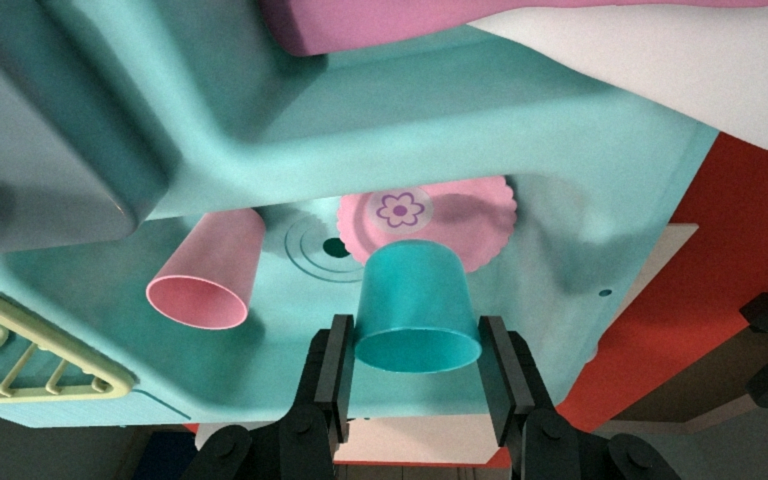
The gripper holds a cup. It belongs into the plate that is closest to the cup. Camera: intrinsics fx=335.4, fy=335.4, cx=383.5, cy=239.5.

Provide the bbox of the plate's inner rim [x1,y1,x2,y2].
[347, 165, 498, 274]
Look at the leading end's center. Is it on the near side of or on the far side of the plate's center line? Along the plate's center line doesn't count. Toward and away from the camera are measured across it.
Near side
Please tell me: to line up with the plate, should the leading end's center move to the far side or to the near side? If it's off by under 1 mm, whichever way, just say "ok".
Far side
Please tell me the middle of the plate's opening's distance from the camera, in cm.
17.4 cm
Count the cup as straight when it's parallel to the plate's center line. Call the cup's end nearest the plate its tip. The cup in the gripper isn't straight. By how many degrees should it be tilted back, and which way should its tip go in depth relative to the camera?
6°, tip away from the camera
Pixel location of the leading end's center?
(412, 262)
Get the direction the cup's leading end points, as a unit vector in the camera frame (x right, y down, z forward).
[0.02, -0.79, 0.61]
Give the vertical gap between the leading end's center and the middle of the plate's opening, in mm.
26.0
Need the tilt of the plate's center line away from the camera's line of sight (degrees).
44
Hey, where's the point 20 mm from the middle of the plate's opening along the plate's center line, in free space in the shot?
(423, 257)
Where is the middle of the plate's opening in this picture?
(421, 228)
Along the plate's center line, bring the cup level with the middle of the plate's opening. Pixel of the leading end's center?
(410, 223)
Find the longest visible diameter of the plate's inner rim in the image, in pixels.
151
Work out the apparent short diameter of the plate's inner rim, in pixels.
109
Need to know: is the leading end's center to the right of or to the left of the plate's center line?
Left
